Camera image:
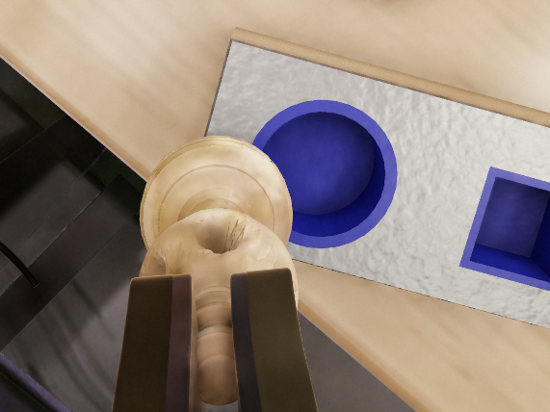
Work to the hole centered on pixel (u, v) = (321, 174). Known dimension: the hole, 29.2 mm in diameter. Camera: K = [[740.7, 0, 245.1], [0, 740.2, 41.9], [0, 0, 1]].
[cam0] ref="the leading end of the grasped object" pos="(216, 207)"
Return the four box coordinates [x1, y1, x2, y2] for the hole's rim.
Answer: [257, 112, 384, 236]
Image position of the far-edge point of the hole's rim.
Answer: (325, 236)
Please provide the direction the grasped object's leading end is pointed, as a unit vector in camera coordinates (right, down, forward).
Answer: [-0.04, -0.03, 1.00]
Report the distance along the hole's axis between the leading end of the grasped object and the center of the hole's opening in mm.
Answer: 27.1 mm
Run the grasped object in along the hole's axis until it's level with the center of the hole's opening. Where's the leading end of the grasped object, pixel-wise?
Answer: (222, 170)
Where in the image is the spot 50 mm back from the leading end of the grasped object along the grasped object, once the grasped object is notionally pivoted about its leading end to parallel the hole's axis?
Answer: (194, 331)
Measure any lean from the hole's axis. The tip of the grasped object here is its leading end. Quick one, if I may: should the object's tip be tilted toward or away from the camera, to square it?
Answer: Toward
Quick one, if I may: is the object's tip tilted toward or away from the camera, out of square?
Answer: Away
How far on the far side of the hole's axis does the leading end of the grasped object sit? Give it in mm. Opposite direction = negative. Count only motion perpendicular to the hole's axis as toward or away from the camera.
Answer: -2.5
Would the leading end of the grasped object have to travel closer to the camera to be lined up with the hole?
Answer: no
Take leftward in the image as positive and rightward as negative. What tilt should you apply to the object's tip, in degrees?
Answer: -3°
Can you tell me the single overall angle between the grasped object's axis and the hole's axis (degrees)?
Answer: 5°
